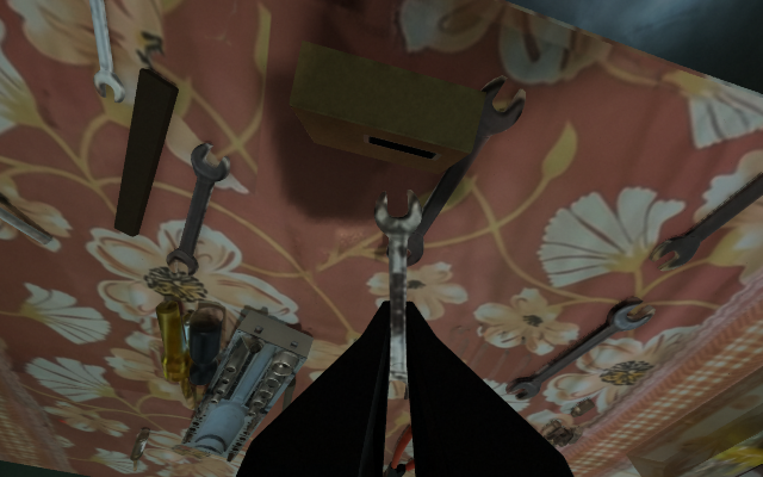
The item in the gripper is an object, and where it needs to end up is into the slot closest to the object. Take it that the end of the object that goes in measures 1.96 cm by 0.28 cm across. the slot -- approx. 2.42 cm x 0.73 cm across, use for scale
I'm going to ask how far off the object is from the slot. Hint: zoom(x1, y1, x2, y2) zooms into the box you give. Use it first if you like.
zoom(260, 60, 520, 320)
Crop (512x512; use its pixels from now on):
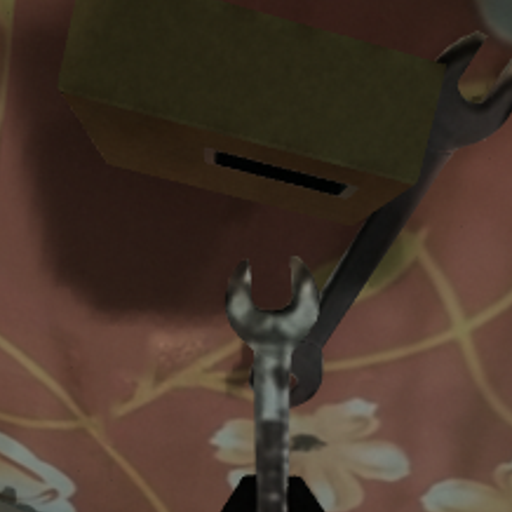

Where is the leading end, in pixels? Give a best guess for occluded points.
(271, 256)

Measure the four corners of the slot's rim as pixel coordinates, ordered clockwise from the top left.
(214, 150), (348, 185), (338, 196), (214, 164)

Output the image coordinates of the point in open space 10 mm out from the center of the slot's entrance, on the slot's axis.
(266, 228)

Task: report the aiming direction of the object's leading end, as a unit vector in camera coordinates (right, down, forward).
[-0.01, -0.97, -0.23]

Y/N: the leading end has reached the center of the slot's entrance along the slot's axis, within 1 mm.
no

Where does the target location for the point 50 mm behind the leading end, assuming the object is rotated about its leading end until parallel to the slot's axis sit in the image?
(216, 491)

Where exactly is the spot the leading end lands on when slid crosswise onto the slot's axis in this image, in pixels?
(262, 244)

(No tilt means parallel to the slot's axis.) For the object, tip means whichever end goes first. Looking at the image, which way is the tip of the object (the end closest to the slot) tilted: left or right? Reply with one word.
left

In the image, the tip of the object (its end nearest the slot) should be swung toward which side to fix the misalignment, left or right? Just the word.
right

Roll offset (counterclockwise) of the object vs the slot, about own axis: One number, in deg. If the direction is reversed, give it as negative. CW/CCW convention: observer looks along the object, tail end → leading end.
6.6

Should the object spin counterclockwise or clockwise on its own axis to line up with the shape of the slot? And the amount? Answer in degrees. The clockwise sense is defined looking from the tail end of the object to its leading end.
clockwise, 6.6 deg

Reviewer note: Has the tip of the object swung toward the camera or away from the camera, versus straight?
The tip has swung 11.4° toward the camera.

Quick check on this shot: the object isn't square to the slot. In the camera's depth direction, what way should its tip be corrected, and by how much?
Away from the camera, 11.4°

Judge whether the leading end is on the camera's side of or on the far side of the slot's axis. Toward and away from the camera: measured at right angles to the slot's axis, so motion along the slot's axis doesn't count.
far side

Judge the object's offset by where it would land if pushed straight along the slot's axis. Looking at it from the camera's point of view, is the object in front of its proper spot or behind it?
behind

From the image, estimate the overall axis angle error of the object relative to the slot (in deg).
17.4 deg
